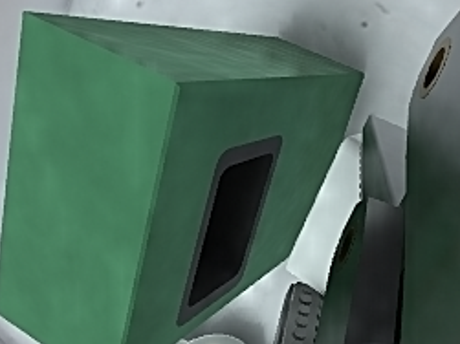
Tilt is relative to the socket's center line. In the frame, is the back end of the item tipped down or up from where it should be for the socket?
down
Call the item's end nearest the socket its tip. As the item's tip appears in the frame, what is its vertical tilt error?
Tip tilted up
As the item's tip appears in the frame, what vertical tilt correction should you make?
Tip tilted down
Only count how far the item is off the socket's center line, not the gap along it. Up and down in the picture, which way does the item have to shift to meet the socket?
Down
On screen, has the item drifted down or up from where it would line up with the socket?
Up
